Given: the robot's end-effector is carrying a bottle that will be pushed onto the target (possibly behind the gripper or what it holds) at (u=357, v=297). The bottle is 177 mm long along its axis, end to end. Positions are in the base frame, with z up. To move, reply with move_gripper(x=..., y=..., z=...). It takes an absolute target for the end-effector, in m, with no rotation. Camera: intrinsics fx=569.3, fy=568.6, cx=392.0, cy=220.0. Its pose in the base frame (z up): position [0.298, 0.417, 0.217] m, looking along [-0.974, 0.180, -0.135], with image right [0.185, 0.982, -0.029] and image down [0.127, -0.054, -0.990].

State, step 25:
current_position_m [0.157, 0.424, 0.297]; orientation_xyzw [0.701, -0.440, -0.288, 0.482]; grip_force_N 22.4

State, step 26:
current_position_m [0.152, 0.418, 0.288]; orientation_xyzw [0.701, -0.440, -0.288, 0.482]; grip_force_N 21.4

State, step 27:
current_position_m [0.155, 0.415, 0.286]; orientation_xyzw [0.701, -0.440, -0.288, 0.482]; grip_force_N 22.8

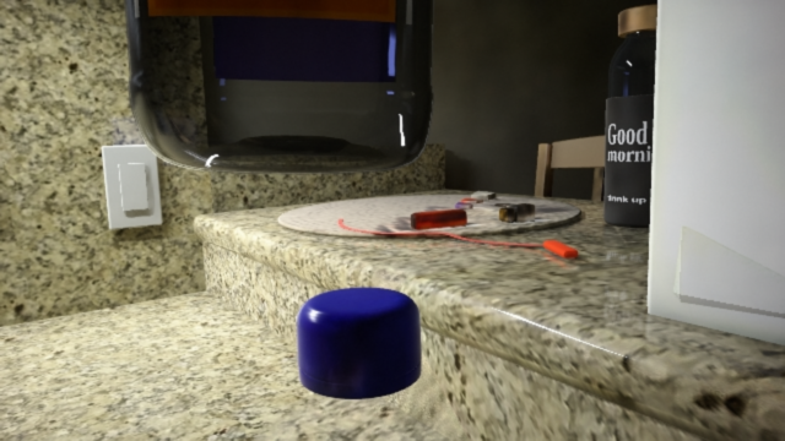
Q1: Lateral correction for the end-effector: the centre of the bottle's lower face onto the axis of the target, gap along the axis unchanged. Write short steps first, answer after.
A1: Now at [0.155, 0.415, 0.286]
Move by [-0.005, 0.014, 0.000]
x: 0.155 - 0.005 = 0.150
y: 0.415 + 0.014 = 0.429
z: 0.286 + 0.000 = 0.286
So: move_gripper(x=0.150, y=0.429, z=0.286)

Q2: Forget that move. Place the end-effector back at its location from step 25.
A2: move_gripper(x=0.157, y=0.424, z=0.297)

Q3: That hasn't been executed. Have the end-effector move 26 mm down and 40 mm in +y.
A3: move_gripper(x=0.155, y=0.455, z=0.260)
